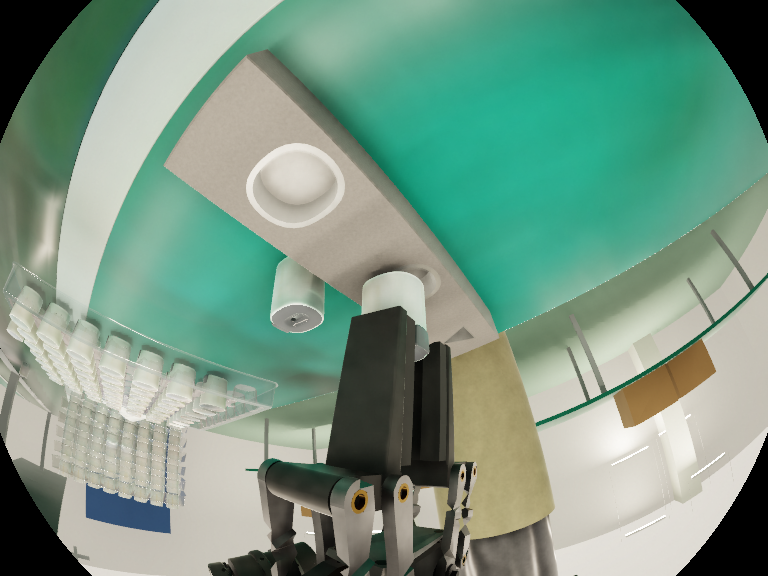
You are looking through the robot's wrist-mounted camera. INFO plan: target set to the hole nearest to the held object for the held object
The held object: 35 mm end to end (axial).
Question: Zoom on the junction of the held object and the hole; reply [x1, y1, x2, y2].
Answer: [300, 190, 460, 350]
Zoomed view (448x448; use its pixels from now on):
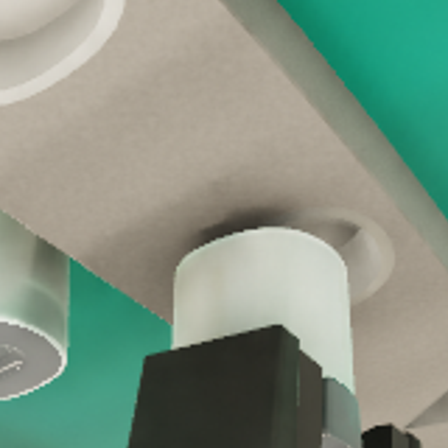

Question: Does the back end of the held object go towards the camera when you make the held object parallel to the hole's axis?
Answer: yes

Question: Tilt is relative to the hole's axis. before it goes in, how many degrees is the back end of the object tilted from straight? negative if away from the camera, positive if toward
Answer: -4°

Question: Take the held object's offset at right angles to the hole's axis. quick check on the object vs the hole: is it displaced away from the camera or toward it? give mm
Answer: toward the camera, 7.1 mm

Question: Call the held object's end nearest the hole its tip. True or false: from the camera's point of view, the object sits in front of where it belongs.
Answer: True

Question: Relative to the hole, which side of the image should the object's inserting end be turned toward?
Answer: Left

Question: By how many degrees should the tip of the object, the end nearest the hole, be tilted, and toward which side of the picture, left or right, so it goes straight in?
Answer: 8° to the left
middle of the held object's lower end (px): x=261, y=277
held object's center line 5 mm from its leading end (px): x=261, y=301
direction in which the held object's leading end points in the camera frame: [0.01, -0.83, 0.55]
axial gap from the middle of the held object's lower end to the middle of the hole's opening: 4.5 mm
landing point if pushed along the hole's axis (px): x=257, y=258
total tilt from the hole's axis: 9°
